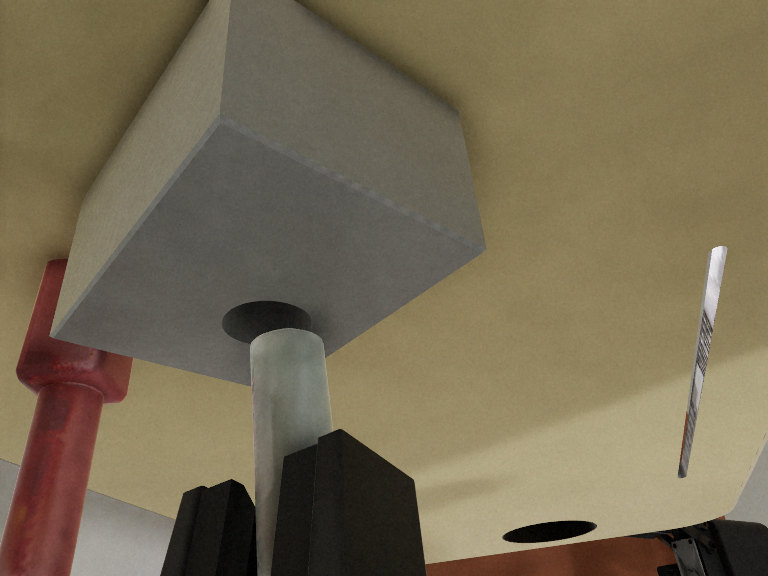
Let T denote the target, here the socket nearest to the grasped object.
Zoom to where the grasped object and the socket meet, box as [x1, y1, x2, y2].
[210, 280, 440, 510]
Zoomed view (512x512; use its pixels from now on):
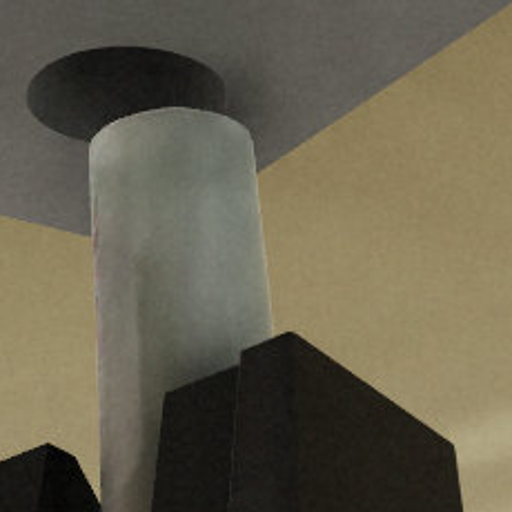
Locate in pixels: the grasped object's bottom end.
(170, 133)
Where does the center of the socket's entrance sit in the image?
(128, 99)
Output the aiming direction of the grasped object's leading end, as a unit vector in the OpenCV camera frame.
[-0.13, -0.84, 0.53]
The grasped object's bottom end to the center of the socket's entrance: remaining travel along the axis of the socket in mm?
3 mm
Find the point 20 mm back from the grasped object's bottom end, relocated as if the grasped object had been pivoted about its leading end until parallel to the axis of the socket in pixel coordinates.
(168, 339)
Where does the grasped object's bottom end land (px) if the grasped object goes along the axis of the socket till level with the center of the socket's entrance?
(170, 109)
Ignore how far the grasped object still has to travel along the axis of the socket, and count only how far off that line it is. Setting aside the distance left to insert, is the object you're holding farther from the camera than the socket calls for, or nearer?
Farther
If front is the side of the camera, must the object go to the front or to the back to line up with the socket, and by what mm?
To the front, 2 mm.
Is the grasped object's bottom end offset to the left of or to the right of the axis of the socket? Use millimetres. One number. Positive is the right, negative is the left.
4
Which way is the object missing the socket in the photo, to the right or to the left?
It's missing it to the right.
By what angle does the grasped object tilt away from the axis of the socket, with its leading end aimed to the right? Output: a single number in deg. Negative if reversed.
-4
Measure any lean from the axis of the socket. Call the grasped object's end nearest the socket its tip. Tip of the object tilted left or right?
Left
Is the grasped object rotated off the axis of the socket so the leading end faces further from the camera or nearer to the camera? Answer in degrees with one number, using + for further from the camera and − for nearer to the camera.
0
